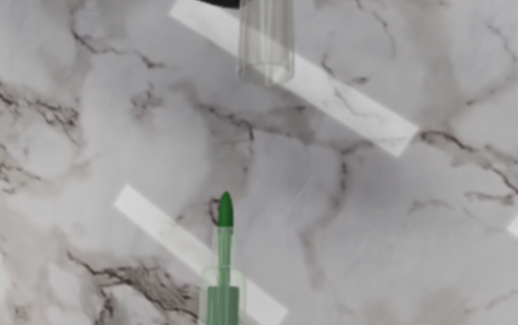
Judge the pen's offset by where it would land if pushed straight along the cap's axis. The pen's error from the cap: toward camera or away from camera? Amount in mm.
Toward camera, 6.6 mm.
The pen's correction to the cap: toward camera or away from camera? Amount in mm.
Away from camera, 6.6 mm.
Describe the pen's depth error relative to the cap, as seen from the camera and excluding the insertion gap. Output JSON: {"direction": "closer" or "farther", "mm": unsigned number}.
{"direction": "closer", "mm": 6.6}
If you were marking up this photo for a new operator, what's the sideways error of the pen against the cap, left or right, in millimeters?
Left, 6.4 mm
